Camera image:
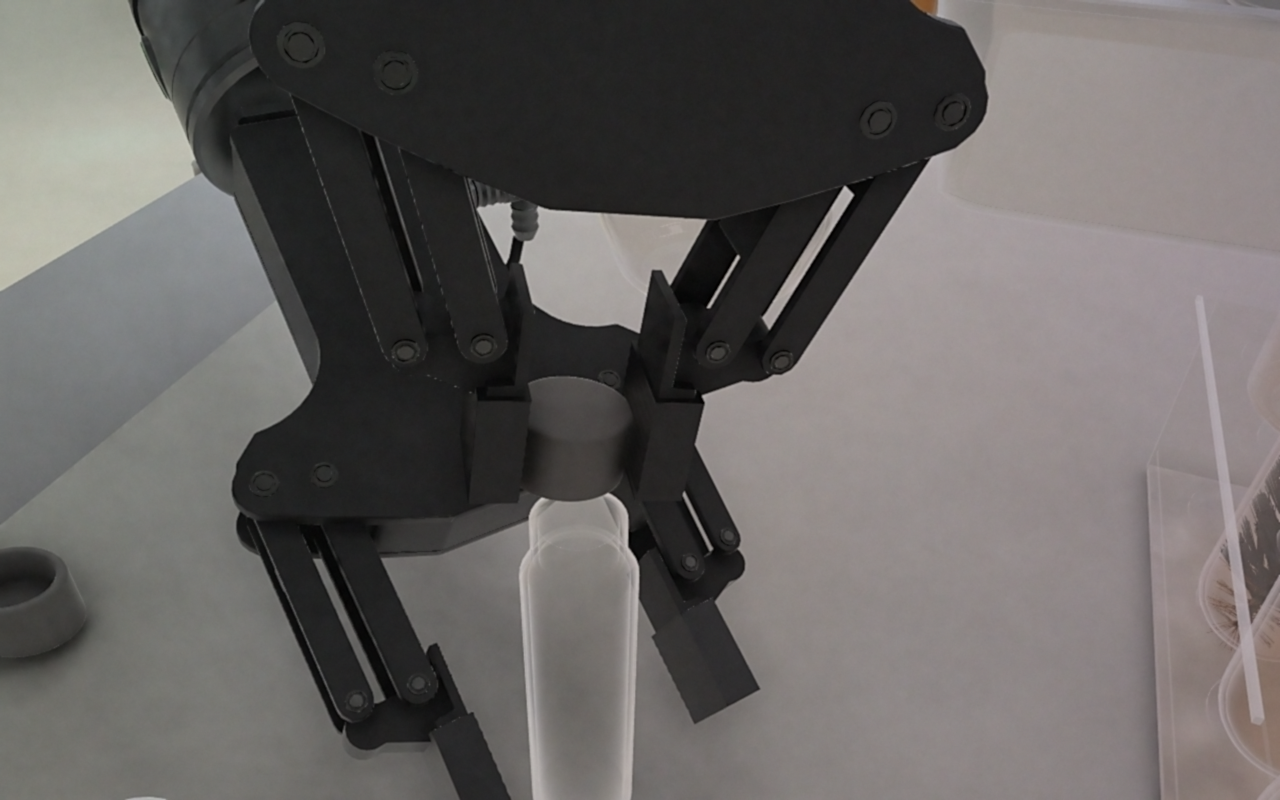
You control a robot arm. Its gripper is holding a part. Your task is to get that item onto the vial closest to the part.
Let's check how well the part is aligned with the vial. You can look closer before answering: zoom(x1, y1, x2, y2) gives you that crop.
zoom(460, 390, 650, 580)
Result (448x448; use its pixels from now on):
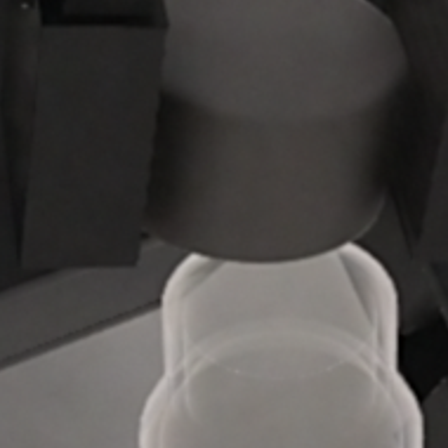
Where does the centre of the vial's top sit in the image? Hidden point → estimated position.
(280, 287)
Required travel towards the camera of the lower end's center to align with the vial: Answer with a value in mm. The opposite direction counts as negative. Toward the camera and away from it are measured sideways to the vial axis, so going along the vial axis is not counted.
+8
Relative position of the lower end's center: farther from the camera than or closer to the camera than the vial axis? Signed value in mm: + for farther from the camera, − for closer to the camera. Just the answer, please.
+8
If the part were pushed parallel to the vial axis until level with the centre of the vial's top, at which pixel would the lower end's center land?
(245, 213)
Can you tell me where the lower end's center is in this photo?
(244, 182)
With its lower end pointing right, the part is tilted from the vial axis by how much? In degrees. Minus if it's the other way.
-7
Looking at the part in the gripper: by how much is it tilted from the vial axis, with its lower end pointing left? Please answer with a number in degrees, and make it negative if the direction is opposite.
+7
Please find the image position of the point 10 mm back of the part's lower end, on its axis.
(260, 64)
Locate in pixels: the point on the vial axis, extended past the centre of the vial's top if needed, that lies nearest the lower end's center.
(280, 255)
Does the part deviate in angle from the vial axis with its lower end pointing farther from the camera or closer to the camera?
Closer
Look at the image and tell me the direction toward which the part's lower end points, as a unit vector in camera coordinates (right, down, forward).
[-0.15, 0.85, 0.51]
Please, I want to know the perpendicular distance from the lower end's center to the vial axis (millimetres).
8 mm
